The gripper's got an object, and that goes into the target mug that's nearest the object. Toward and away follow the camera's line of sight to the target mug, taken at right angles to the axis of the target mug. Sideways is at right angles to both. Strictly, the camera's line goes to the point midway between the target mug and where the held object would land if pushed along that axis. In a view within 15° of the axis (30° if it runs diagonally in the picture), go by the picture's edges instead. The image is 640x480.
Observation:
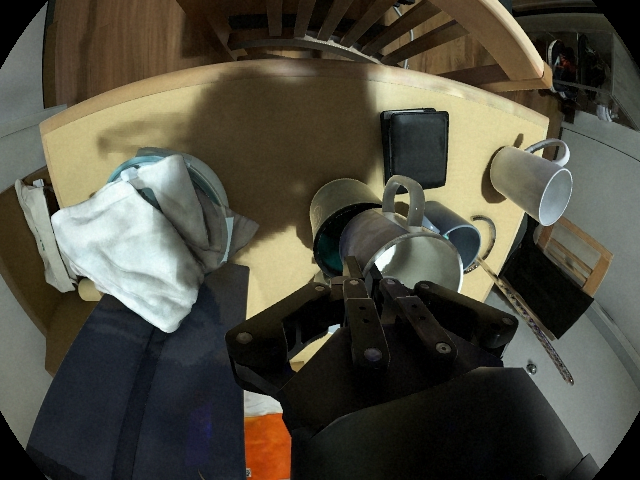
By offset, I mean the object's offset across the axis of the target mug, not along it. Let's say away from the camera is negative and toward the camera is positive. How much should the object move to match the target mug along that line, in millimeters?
-10.5 mm
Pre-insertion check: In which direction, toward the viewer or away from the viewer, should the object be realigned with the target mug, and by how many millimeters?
Away from the viewer, 10.5 mm
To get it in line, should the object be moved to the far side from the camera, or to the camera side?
To the far side from the camera, 10.5 mm.
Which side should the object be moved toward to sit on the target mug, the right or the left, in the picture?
left
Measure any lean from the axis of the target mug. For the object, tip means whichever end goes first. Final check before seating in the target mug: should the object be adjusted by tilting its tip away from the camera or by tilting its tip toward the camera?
It should be adjusted by tilting its tip 15° toward the camera.
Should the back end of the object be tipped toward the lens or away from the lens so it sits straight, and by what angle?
Away from the lens, 15°
